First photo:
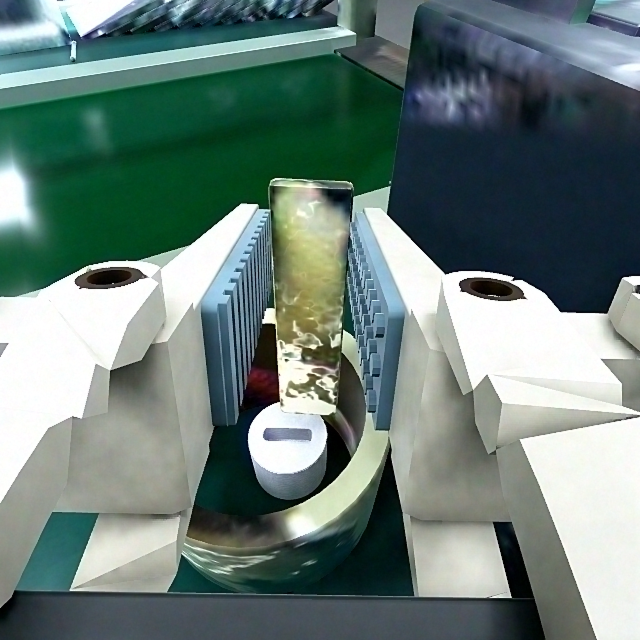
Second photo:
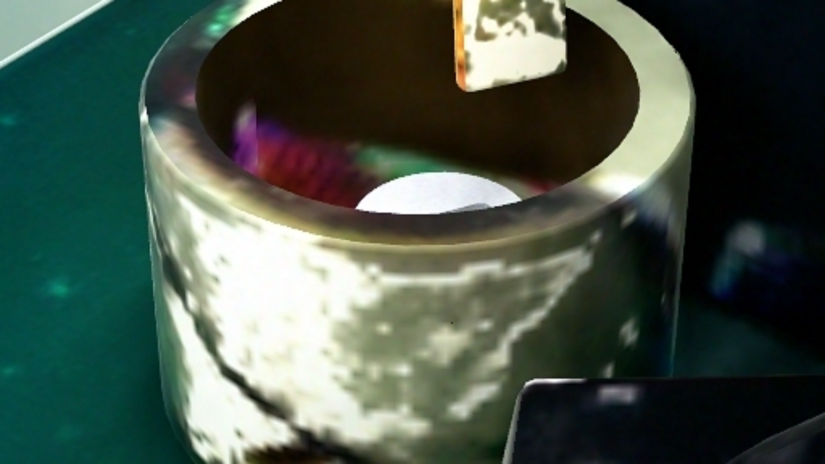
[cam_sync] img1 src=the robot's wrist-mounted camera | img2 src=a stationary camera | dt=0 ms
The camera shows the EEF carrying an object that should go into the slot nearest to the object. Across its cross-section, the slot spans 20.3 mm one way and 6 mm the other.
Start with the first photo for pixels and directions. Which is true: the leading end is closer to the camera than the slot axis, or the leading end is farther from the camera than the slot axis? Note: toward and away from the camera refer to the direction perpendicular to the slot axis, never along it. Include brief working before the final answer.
The first photo: leading end at (308, 410), slot at (287, 434)
The second photo: leading end at (511, 80), slot at (442, 223)
Let g be the gap along the axis, d the offset away from the first photo's camera, and s the offset to the right in the first photo
s ≈ 8.5 mm
In the first photo it looks 7.1 mm out along the axis: 0.46 g + 0.89 d - 0.04 s = 7.1
In the second photo it looks 24.2 mm out along the axis: 0.81 g + 0.49 d + 0.31 s = 24.2
Solving: g = 31.4 mm, d = -7.9 mm
Final answer: Closer
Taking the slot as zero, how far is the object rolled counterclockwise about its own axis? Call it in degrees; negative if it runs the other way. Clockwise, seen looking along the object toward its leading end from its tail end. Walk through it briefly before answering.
Across its leading end, its midline runs from (281, 408) to (336, 412)
Matched to the slot, that would run from (280, 409) to (336, 411)
So it's rolled about 2° clockwise
Final answer: -2
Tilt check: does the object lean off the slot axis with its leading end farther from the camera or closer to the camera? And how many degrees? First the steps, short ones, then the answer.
If it were straight, the object would be seen about 30° from end-on
It's seen about 38° from end-on
Its tail end leans 38 - 30 = 8° farther from the camera, so its leading end points closer to the camera
Final answer: Closer, 8 degrees
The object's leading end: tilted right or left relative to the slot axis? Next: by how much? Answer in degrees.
Left, 2 degrees
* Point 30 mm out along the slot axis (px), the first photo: (283, 395)
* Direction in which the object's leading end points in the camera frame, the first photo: [-0.02, 0.77, 0.64]
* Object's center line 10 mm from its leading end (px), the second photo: (510, 26)
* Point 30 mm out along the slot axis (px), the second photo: (444, 79)
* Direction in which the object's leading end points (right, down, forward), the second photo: [0.04, 0.88, 0.47]
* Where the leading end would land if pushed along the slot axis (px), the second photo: (506, 230)
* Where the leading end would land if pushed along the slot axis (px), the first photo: (309, 450)
